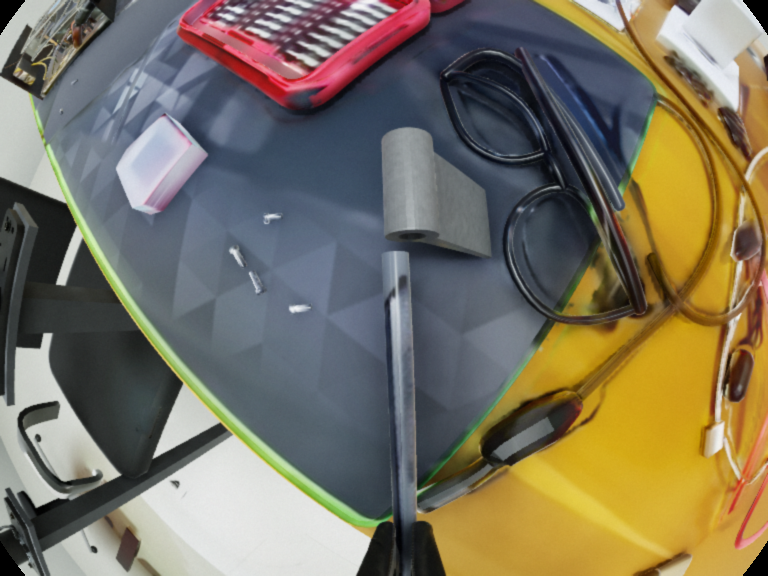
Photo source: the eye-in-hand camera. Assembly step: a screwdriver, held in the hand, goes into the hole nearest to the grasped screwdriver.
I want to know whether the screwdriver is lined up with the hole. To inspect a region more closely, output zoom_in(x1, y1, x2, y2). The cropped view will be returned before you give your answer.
zoom_in(300, 210, 460, 370)
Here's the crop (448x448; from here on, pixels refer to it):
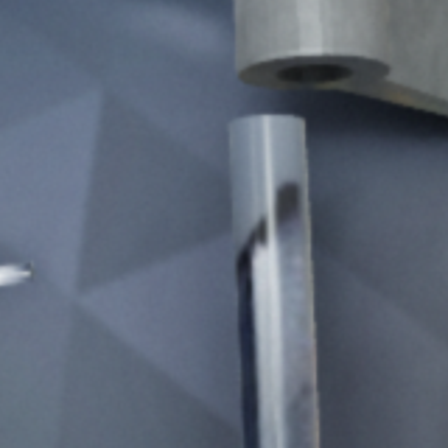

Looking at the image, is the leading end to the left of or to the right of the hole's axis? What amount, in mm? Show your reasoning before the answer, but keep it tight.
Leading end at (266, 121), hole at (314, 74)
Gap along the axis ≈ 5.4 mm
Pushed straight in, it lands at (264, 66)
Its miss has a component of 49.8 px to the left
Scale that way ≈ 10.25 px/mm
Offset = 49.8 / 10.25 = 4.9 mm
Answer: Left, 4.9 mm

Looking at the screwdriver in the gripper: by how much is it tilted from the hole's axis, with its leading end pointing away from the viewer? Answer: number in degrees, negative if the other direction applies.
0

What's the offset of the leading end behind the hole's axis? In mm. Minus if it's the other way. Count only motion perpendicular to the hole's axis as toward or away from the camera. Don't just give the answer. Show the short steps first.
Leading end at (266, 121), hole at (314, 74)
Gap along the axis ≈ 5.4 mm
Pushed straight in, it lands at (264, 66)
Its miss has a component of 9.7 px toward the viewer
Scale that way ≈ 2.41 px/mm
Offset = 9.7 / 2.41 = 4.0 mm
Answer: -4.0

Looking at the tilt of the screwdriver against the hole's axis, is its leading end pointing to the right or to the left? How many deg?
Left, 1°

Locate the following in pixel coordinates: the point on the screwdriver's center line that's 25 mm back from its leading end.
(278, 388)

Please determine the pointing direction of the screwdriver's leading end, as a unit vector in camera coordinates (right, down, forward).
[-0.04, -1.00, 0.08]
